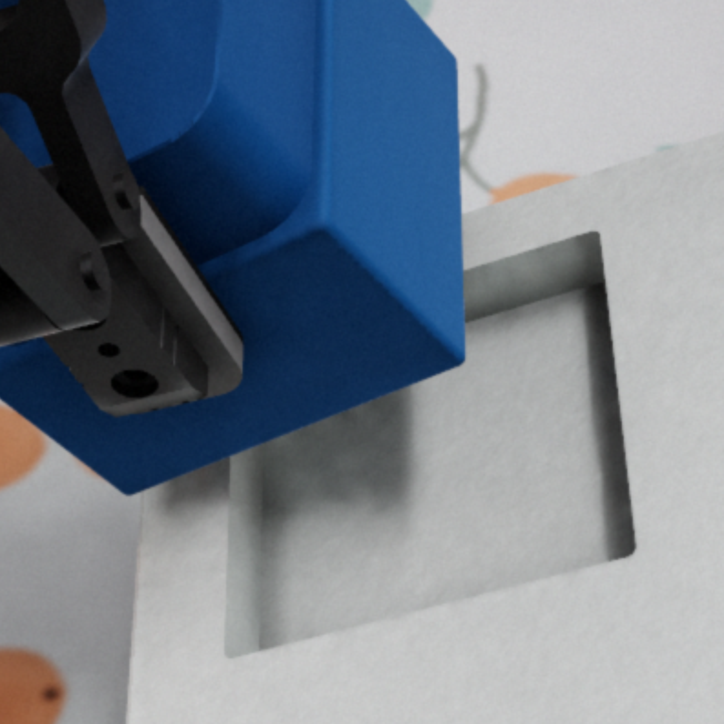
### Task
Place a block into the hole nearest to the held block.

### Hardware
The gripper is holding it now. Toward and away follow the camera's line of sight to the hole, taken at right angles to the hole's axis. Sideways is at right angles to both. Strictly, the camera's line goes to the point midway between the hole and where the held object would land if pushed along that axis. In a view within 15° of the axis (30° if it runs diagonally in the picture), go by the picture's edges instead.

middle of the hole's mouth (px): (417, 438)
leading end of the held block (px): (295, 277)
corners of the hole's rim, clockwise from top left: (234, 340), (599, 228), (637, 554), (223, 660)
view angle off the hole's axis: 44.0°
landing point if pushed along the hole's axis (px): (330, 330)
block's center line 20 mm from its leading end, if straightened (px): (240, 194)
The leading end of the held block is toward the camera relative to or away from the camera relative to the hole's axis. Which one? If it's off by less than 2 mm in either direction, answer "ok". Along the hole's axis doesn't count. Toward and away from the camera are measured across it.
away
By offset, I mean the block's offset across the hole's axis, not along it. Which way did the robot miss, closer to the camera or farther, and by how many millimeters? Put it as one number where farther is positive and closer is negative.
+31.1 mm
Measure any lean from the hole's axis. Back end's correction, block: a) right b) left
a
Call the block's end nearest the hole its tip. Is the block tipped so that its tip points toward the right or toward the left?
Its tip points toward the right.
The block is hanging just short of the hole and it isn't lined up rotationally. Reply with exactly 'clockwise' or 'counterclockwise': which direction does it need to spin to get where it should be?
counterclockwise
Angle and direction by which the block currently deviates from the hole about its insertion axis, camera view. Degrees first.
2.6° clockwise
